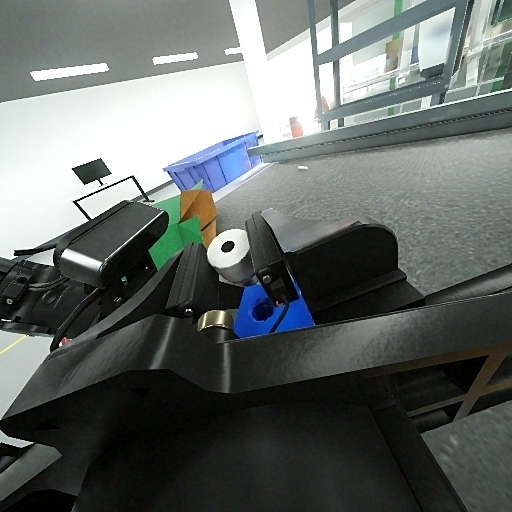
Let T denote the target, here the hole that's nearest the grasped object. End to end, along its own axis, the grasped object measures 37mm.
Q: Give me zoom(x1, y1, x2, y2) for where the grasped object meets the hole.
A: zoom(170, 210, 330, 370)
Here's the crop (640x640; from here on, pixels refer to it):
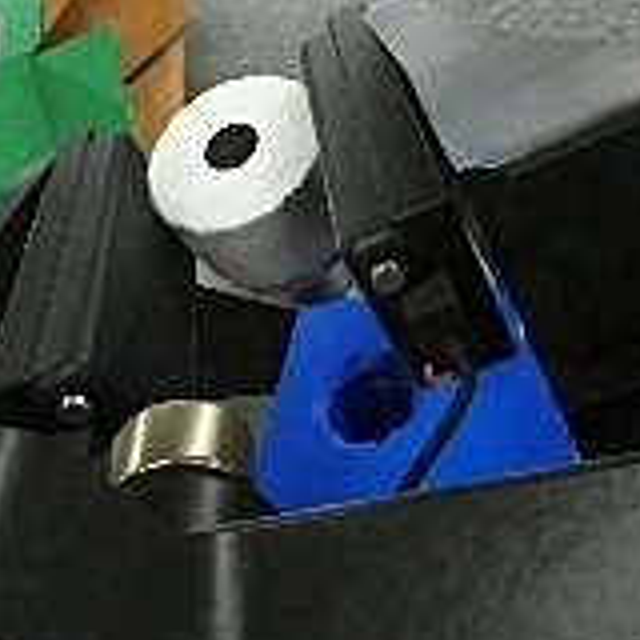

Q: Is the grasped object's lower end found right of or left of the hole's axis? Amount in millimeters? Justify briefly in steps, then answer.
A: Leading end at (324, 276), hole at (366, 397)
Gap along the axis ≈ 33.1 mm
Pushed straight in, it lands at (378, 398)
Its miss has a component of 10.7 px right
Scale that way ≈ 5.22 px/mm
Offset = 10.7 / 5.22 = 2.0 mm
Answer: 2.0 mm right

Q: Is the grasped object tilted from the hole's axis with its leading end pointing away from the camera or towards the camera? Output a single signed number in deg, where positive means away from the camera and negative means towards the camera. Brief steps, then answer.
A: If it were straight, the grasped object would be seen about 50° from end-on
It's seen about 35° from end-on
Its upper end leans 50 - 35 = 15° towards the camera, so its leading end points away from the camera
Answer: 15
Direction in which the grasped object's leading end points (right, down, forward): [0.32, 0.56, 0.77]
